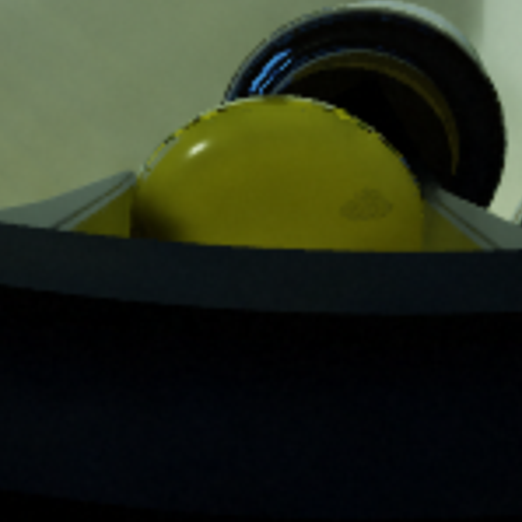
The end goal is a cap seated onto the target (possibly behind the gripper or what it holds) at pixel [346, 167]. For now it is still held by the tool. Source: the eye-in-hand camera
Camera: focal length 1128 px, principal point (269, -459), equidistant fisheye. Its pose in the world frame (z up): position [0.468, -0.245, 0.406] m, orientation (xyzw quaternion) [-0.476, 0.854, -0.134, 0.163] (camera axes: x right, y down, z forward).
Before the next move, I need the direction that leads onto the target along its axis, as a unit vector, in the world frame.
[0.00, 0.00, -1.00]
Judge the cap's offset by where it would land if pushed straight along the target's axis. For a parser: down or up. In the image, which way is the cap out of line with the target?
down
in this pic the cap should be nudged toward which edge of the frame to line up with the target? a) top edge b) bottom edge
a
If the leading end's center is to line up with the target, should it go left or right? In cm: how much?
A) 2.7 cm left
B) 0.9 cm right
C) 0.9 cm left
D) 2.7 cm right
B
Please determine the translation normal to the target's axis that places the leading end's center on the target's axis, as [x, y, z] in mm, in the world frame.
[2.1, -11.5, 0.0]
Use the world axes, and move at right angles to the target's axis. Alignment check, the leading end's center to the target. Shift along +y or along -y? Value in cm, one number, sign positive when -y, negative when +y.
1.2
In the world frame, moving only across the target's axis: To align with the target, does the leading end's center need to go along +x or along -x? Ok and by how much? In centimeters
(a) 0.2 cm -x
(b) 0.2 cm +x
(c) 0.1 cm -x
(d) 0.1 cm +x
b
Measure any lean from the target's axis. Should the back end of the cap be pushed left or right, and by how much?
Left, 8°
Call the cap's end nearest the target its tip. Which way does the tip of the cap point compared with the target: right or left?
Left
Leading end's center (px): (276, 229)
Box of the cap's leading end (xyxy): [135, 96, 417, 356]
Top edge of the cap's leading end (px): (276, 95)
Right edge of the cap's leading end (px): (418, 226)
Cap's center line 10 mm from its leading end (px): (275, 243)
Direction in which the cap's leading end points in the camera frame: [0.01, 0.40, 0.92]
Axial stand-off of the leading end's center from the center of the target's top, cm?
Can't tell exactly from nearly end-on: about 0.5 to 2.3 cm. A side view would settle it.
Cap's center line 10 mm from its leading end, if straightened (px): (265, 244)
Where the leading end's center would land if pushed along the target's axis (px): (286, 214)
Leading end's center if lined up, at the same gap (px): (340, 179)
